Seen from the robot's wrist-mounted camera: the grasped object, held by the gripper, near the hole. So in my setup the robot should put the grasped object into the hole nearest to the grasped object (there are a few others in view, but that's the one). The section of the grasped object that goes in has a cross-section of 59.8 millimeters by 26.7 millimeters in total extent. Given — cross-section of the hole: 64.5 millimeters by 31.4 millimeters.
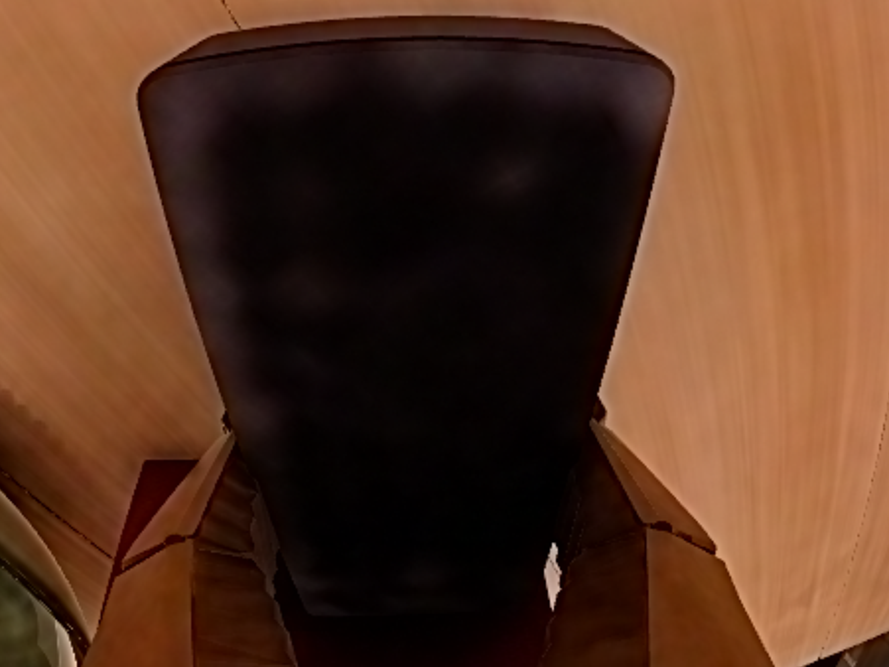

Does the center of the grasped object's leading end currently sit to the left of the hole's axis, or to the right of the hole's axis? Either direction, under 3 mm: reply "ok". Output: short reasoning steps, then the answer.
Leading end at [418, 572], hole at [290, 580]
Gap along the axis ≈ 4.3 mm
Pushed straight in, it lands at [418, 580]
Its miss has a component of 127.4 px to the right
Scale that way ≈ 3.67 px/mm
Offset = 127.4 / 3.67 = 34.7 mm
So: right
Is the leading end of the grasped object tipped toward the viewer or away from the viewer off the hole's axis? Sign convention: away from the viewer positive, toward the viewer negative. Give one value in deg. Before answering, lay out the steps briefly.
If it were straight, the grasped object would be seen about 33° from end-on
It's seen about 31° from end-on
Its tail end leans 33 - 31 = 2° toward the viewer, so its leading end points away from the viewer
So: 2
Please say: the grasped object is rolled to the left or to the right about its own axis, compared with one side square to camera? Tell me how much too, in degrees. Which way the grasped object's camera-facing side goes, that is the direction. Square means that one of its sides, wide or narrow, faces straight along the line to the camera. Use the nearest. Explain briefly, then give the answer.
Across its leading end, its midline runs from [315, 575] to [522, 567]
Square to the camera, that would run from [315, 576] to [522, 566]
So it's rolled about 1° to the left
So: left, 1°
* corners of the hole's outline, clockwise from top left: [188, 534], [406, 533], [411, 629], [170, 629]
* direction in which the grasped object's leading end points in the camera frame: [-0.04, 0.65, 0.76]
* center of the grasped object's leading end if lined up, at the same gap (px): [288, 571]
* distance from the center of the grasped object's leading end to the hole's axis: 34.9 mm
